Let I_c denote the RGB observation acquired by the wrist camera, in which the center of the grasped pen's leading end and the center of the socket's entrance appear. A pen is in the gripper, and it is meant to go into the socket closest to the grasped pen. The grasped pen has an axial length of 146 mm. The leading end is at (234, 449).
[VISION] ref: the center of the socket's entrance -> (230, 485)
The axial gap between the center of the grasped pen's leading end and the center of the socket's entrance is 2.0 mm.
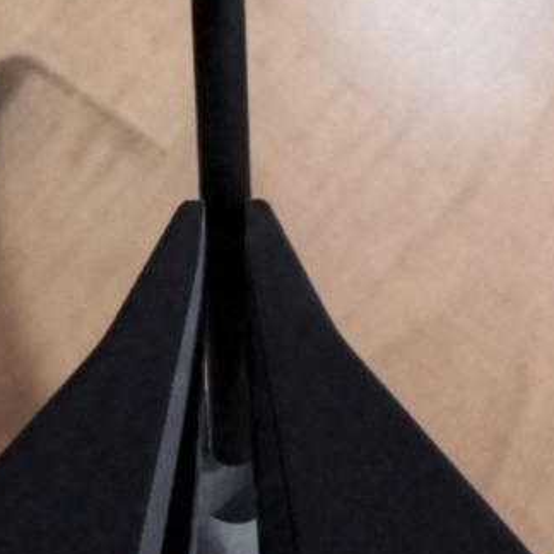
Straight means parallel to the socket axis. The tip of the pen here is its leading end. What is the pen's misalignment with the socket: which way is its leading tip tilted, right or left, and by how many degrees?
Right, 13 degrees
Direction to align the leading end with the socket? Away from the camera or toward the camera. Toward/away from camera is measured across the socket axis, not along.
Toward
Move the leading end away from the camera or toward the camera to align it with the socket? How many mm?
Toward, 4.4 mm
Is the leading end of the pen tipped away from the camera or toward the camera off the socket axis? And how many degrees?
Toward, 3°
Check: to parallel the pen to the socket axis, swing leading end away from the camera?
Yes
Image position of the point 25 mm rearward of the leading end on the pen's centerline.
(229, 300)
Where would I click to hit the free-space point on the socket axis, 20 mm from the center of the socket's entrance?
(256, 375)
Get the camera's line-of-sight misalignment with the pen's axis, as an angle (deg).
49°
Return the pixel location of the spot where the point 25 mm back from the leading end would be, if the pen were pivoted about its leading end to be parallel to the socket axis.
(266, 313)
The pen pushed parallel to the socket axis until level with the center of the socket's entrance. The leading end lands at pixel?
(232, 459)
